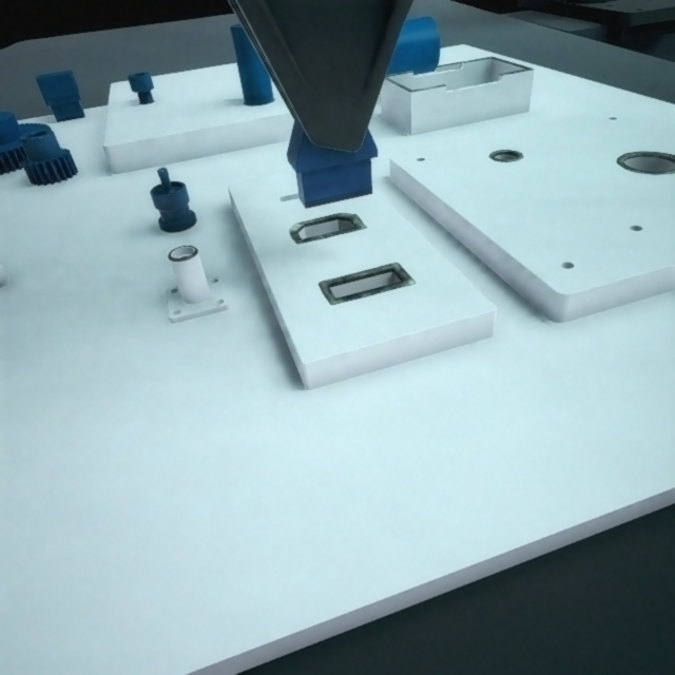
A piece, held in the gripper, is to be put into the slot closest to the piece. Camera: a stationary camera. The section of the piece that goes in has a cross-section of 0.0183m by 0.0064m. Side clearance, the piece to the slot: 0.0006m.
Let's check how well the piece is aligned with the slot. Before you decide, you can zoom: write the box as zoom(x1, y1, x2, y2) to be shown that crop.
zoom(250, 170, 460, 380)
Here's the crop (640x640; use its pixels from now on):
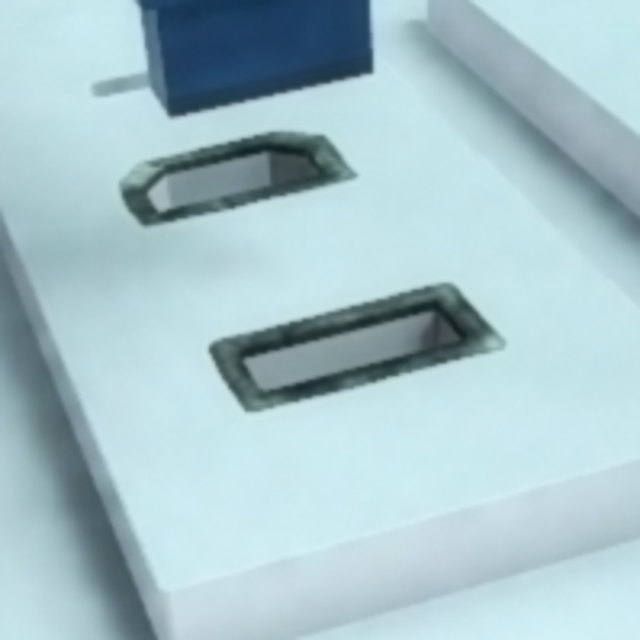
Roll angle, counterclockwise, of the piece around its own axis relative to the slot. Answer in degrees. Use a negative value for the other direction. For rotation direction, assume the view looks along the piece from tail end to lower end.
0
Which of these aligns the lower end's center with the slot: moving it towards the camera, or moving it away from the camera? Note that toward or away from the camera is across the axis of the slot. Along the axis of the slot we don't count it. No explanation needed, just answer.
towards
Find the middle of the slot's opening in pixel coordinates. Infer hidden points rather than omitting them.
(352, 344)
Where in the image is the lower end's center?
(261, 81)
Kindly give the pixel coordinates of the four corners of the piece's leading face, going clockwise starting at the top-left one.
(150, 89), (348, 46), (374, 73), (170, 118)
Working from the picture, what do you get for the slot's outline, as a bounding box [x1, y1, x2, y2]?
[235, 298, 470, 393]
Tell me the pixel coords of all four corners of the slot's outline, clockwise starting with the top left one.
(235, 349), (437, 298), (470, 338), (261, 393)
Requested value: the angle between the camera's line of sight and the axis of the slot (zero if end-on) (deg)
57°
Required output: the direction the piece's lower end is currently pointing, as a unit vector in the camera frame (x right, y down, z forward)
[0.08, 0.77, 0.63]
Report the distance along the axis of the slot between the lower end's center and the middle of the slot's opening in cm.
2.03 cm
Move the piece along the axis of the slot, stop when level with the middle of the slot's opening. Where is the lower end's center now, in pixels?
(282, 285)
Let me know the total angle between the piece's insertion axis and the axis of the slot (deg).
1°
